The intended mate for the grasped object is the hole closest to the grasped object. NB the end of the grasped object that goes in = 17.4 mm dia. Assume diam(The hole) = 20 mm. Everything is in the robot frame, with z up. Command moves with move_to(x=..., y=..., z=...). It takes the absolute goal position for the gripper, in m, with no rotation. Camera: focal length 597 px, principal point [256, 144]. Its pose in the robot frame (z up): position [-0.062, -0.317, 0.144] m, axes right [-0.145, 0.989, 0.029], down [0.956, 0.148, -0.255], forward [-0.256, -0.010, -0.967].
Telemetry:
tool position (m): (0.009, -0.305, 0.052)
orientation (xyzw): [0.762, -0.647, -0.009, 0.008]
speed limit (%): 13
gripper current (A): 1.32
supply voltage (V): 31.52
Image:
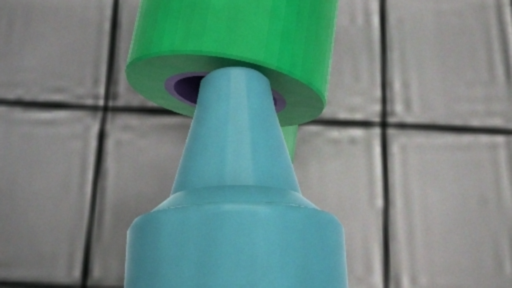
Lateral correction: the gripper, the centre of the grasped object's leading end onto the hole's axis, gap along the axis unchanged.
move_to(x=0.009, y=-0.307, z=0.038)
